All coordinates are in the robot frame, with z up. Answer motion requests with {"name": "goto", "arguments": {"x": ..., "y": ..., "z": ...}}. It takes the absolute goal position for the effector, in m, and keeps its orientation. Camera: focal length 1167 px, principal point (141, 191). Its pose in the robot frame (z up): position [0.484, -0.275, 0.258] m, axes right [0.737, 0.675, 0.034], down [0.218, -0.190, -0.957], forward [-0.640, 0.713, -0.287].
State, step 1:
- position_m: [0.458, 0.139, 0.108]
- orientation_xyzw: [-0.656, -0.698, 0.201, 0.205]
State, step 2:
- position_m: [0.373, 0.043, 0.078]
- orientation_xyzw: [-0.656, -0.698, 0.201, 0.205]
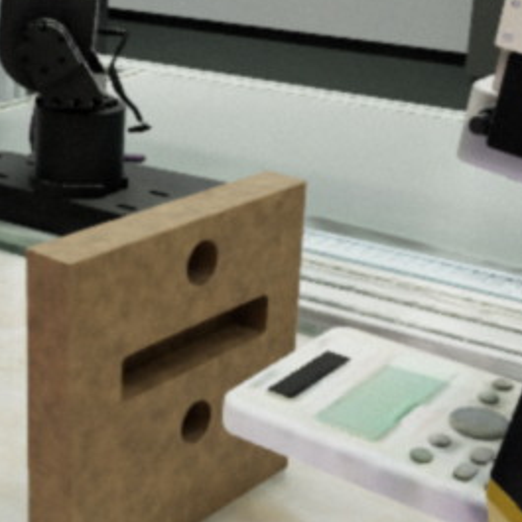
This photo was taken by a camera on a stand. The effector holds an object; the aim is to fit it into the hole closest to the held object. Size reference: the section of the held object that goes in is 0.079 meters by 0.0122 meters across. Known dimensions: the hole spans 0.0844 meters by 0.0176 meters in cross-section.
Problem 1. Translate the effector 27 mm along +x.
{"name": "goto", "arguments": {"x": 0.400, "y": 0.043, "z": 0.078}}

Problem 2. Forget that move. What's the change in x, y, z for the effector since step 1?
[-0.085, -0.096, -0.030]

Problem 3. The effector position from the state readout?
[0.373, 0.043, 0.078]
